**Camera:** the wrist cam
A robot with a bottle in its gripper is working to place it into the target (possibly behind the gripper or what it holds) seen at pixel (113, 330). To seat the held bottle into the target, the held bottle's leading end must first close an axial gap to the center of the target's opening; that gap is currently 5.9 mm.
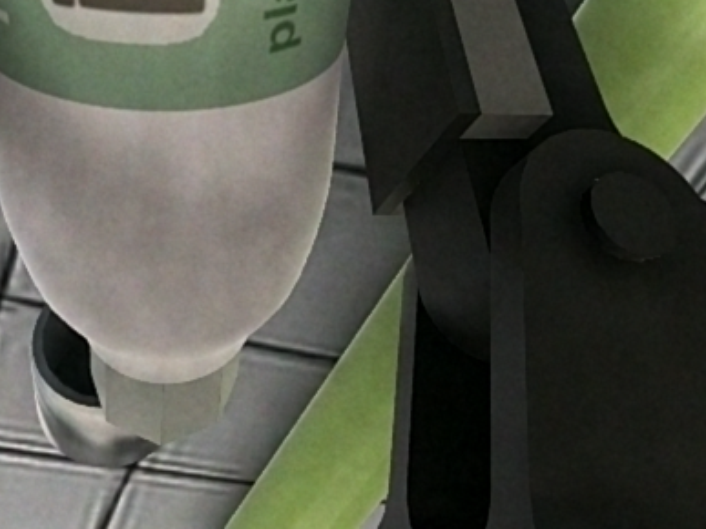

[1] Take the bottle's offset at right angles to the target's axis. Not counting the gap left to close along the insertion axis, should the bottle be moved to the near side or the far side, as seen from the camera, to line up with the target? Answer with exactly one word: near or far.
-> far

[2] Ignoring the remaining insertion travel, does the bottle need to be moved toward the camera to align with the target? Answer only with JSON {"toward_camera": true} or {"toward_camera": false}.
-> {"toward_camera": false}

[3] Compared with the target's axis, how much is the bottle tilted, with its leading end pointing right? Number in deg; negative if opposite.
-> -1

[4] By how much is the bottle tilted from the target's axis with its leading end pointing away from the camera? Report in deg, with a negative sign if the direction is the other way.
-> -4

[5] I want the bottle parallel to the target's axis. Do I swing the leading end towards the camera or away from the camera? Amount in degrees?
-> away, 4°

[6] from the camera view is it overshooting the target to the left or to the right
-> to the right

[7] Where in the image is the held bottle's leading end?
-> (164, 373)

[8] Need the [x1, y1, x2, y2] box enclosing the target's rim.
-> [42, 275, 181, 398]

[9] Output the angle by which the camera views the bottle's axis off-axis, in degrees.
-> 38°

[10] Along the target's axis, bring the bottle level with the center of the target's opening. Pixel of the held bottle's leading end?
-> (164, 399)

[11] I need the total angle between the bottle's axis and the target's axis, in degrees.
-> 4°
